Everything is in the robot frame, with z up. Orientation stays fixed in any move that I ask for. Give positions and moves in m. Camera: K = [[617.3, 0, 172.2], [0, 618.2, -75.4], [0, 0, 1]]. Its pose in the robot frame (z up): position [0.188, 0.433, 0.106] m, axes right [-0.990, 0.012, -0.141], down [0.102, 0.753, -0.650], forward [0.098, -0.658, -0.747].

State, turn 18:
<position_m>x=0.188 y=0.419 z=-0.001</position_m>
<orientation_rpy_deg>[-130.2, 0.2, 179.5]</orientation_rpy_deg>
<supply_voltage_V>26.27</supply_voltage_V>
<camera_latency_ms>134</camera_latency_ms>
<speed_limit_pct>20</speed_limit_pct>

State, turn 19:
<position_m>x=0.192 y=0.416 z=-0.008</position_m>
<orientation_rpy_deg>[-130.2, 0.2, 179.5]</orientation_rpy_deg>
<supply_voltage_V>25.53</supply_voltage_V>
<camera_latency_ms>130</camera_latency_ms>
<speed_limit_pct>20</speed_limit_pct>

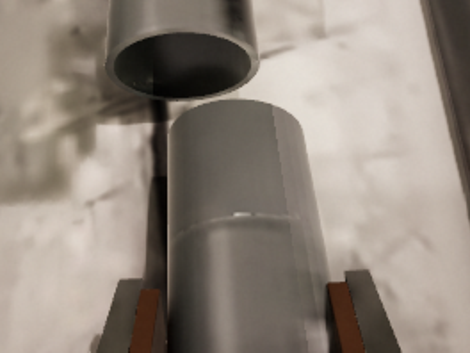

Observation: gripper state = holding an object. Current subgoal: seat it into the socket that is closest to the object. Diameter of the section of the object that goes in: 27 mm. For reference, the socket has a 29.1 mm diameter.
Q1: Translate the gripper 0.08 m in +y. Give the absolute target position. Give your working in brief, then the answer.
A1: Now at x=0.192 y=0.416 z=-0.008
Move by x=0.000 y=0.080 z=0.000
x: 0.192 + 0.000 = 0.192
y: 0.416 + 0.080 = 0.496
z: -0.008 + 0.000 = -0.008
Answer: x=0.192 y=0.496 z=-0.008
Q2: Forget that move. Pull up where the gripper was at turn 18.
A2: x=0.188 y=0.419 z=-0.001
